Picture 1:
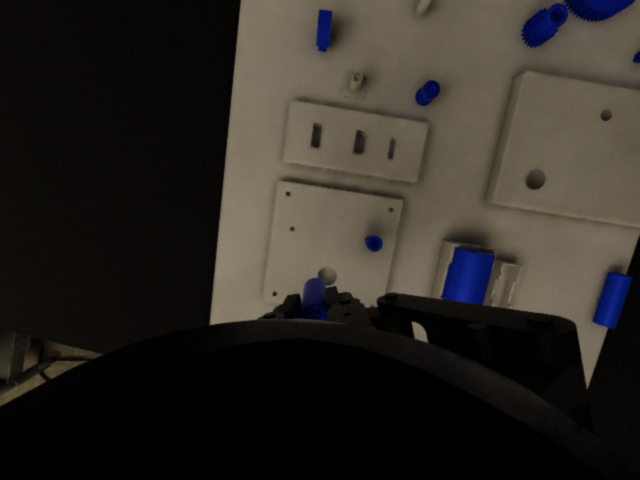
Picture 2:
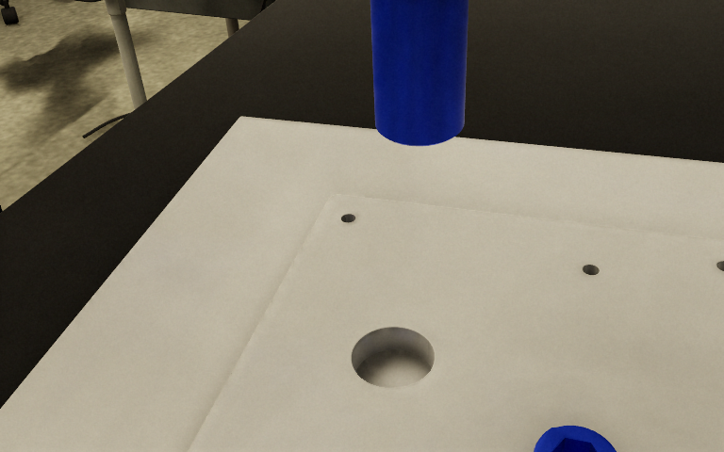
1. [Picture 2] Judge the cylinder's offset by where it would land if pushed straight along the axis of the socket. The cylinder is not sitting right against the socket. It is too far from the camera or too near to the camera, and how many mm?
Too far from the camera, by 10 mm.
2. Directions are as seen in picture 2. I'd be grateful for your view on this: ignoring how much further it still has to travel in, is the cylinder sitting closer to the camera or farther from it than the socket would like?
farther
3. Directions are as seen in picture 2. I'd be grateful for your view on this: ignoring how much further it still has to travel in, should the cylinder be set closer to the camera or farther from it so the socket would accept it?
closer
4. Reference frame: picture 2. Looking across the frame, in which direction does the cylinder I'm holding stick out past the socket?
To the right.
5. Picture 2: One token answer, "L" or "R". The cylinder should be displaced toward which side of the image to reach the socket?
L
